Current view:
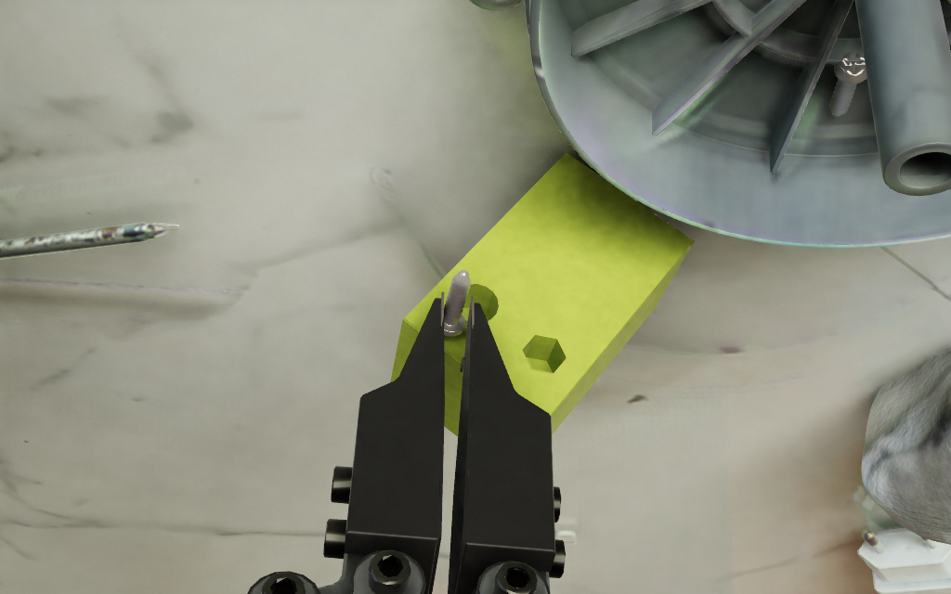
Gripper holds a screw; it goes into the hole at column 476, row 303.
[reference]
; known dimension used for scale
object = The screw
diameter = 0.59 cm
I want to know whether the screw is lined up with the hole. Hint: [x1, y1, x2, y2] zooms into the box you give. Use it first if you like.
[360, 260, 520, 420]
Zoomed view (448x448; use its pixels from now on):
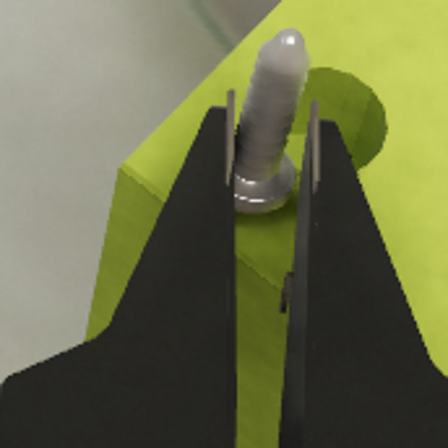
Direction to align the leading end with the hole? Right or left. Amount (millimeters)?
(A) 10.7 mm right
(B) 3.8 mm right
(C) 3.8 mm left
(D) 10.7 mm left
B
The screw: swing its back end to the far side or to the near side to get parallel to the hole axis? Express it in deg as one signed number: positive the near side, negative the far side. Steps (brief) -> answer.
If it were straight, the screw would be seen about 30° from end-on
It's seen about 43° from end-on
Its back end leans 43 - 30 = 13° to the far side, so its leading end points to the near side
Final answer: +13
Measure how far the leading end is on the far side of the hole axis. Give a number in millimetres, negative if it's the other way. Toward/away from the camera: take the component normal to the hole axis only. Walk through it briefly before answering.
Leading end at (245, 188), hole at (325, 121)
Gap along the axis ≈ 1.8 mm
Pushed straight in, it lands at (242, 201)
Its miss has a component of 100.6 px to the near side
Scale that way ≈ 12.89 px/mm
Offset = 100.6 / 12.89 = 7.8 mm
Final answer: -7.8
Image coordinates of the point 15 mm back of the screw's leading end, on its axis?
(293, 30)
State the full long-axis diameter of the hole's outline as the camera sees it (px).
127 px
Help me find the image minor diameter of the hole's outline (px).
106 px
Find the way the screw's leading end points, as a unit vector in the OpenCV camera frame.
[-0.21, 0.68, 0.70]
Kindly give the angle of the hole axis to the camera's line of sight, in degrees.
31 deg
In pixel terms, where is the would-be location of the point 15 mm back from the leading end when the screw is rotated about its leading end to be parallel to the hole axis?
(277, 72)
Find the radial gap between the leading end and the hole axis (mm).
8.7 mm
